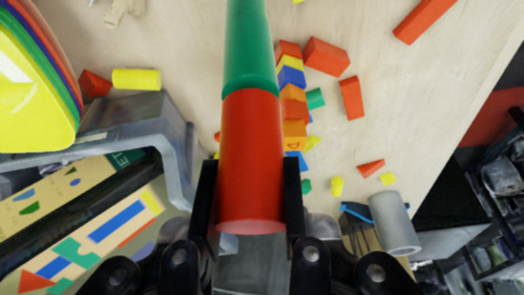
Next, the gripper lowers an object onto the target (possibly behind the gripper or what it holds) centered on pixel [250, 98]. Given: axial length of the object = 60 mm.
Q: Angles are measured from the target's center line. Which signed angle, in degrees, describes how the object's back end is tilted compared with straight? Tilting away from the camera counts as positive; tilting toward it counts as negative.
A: +8°

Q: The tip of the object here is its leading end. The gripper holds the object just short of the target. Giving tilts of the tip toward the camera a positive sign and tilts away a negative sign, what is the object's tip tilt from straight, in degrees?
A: +8°

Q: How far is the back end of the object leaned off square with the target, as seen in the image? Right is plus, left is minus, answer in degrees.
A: -3°

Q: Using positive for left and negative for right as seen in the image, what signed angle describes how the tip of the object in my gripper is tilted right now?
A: -3°

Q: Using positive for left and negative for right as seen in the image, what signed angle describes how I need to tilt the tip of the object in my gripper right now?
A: 3°

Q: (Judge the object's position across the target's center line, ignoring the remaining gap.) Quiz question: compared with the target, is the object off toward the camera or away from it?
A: Away from it

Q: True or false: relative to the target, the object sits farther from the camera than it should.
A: True

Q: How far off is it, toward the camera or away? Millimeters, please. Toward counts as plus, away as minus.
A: -2 mm
